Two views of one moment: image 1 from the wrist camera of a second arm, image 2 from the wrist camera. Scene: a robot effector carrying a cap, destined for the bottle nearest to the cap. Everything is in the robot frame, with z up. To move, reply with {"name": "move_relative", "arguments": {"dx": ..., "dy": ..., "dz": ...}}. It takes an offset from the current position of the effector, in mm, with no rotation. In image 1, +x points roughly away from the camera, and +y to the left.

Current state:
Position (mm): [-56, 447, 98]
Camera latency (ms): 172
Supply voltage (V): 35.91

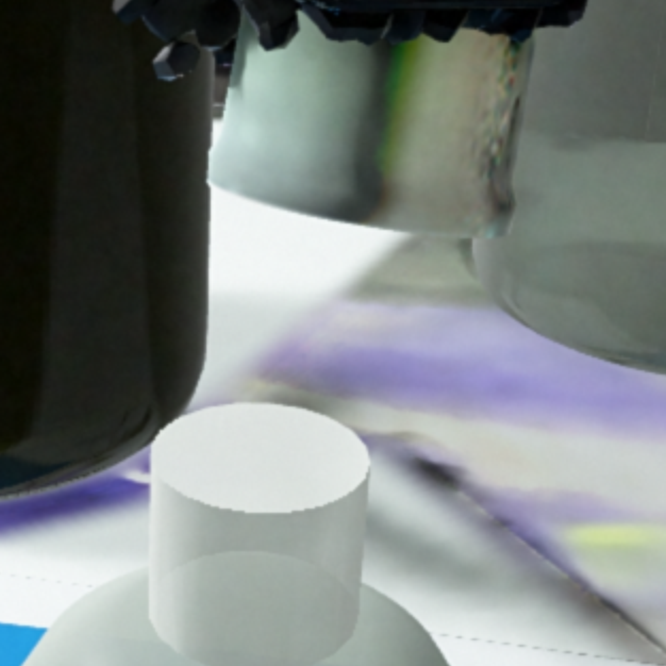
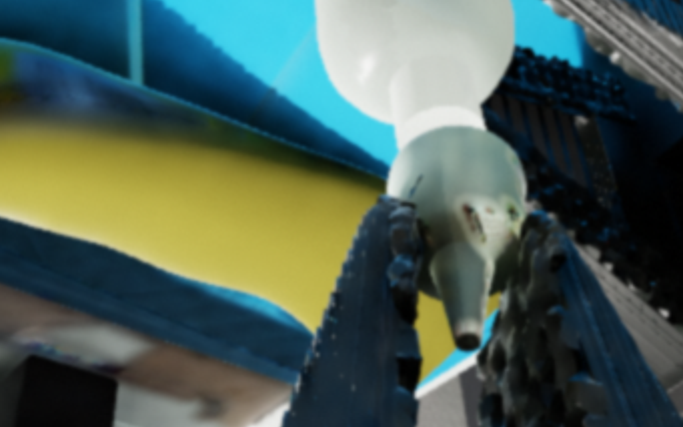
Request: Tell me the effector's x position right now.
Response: -56 mm
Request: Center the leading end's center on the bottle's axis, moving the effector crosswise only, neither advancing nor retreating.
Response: {"name": "move_relative", "arguments": {"dx": -3, "dy": 4, "dz": 0}}
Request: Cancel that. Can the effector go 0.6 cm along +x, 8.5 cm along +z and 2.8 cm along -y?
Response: {"name": "move_relative", "arguments": {"dx": 6, "dy": -28, "dz": 85}}
